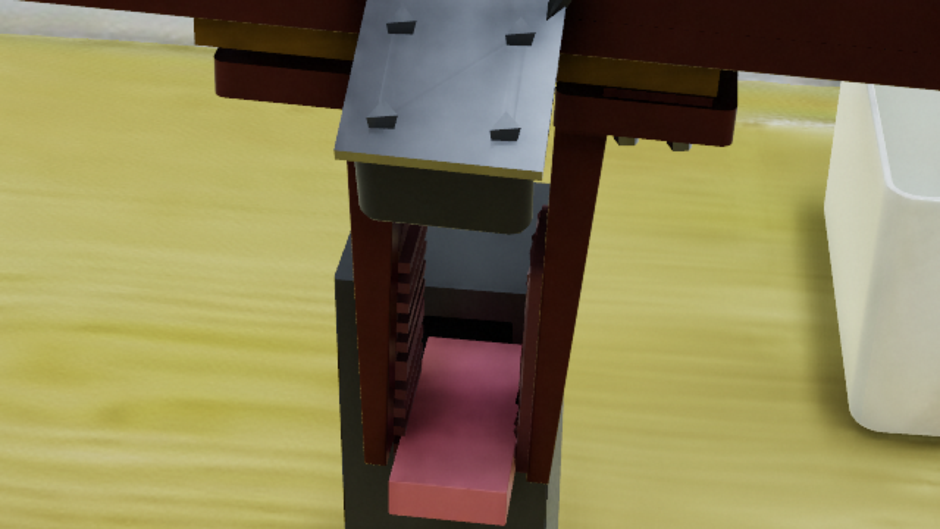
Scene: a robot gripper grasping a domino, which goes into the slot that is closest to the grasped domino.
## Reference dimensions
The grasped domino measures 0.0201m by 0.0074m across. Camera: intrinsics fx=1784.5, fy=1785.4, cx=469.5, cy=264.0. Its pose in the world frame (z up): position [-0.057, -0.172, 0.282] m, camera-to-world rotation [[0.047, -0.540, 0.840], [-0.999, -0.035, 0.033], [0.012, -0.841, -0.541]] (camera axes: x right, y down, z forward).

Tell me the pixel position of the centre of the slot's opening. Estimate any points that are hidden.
[448, 342]

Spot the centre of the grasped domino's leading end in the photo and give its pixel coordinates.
[480, 356]

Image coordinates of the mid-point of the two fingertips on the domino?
[464, 431]

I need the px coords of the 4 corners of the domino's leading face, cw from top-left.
[428, 335], [533, 345], [531, 377], [427, 367]

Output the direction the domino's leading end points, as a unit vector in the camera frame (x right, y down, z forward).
[0.13, -0.51, 0.85]

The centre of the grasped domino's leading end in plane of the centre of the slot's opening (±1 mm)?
yes

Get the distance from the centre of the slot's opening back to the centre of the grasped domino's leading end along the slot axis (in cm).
0.06

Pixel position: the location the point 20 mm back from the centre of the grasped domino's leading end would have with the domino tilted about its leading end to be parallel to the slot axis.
[466, 420]

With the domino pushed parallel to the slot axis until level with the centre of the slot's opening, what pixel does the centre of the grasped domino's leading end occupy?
[480, 354]

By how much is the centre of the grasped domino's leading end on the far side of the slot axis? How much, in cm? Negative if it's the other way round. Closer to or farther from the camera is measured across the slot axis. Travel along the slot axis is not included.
0.09

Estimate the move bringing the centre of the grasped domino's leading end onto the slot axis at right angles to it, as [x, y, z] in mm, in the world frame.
[0.5, 6.2, 2.1]

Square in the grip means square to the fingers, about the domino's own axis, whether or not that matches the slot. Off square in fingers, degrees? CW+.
-2°

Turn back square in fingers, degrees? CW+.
+2°

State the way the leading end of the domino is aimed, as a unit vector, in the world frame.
[1.00, -0.08, -0.03]

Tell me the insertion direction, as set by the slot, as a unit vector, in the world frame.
[1.00, -0.08, 0.00]

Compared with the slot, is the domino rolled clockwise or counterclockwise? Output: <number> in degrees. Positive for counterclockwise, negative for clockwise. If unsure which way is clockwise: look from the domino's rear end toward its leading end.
-1

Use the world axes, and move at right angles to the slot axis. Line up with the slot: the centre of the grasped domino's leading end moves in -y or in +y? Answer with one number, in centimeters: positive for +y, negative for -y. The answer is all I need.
0.62

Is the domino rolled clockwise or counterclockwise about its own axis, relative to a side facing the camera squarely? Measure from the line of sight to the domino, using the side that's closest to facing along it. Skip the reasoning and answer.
counterclockwise

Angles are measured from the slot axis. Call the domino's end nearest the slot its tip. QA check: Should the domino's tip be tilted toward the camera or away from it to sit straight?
The tip should be tilted 2° toward the camera.

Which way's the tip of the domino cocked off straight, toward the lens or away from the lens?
Away
